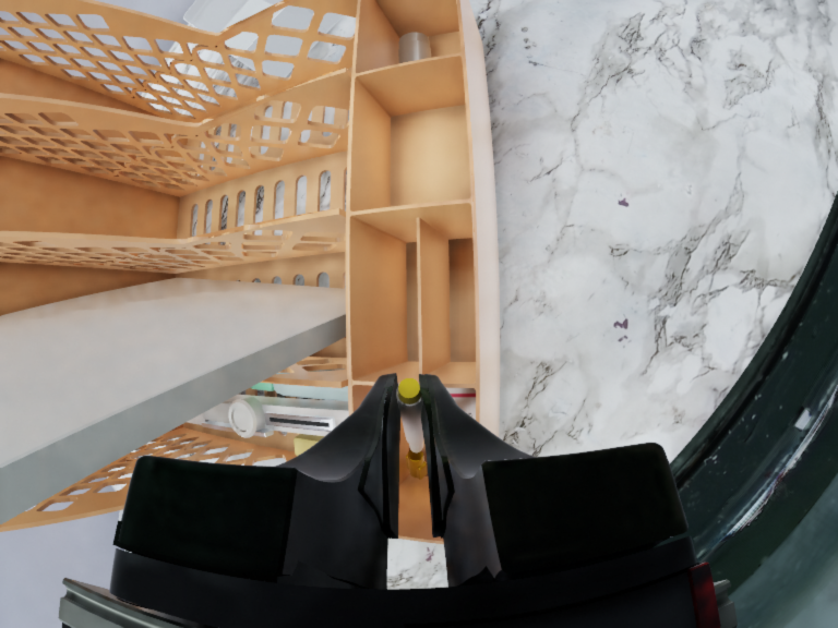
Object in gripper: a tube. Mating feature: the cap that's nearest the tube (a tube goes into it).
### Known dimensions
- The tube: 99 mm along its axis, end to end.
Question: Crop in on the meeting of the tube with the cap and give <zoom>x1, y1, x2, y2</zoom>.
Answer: <zoom>380, 390, 490, 500</zoom>
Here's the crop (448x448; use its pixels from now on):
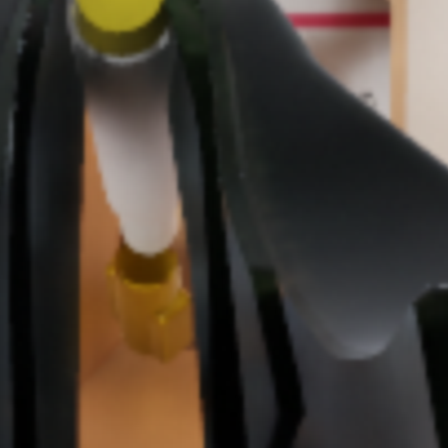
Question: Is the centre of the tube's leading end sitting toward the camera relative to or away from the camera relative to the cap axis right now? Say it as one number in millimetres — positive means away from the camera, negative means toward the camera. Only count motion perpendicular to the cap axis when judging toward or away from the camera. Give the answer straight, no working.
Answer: -3.1
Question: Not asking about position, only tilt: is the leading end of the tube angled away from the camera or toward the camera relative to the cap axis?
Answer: away
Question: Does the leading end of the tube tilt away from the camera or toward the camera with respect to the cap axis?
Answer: away
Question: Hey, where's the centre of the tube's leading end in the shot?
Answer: (149, 228)
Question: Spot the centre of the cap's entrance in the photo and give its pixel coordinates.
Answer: (145, 261)
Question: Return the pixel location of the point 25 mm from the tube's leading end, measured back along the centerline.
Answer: (144, 190)
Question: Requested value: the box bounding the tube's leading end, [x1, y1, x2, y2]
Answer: [122, 203, 176, 254]
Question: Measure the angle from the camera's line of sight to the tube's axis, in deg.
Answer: 12
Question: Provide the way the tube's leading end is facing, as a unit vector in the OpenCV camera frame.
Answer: [0.02, 0.51, 0.86]
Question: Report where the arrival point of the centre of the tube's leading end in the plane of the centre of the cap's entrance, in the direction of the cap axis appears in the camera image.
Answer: (153, 278)
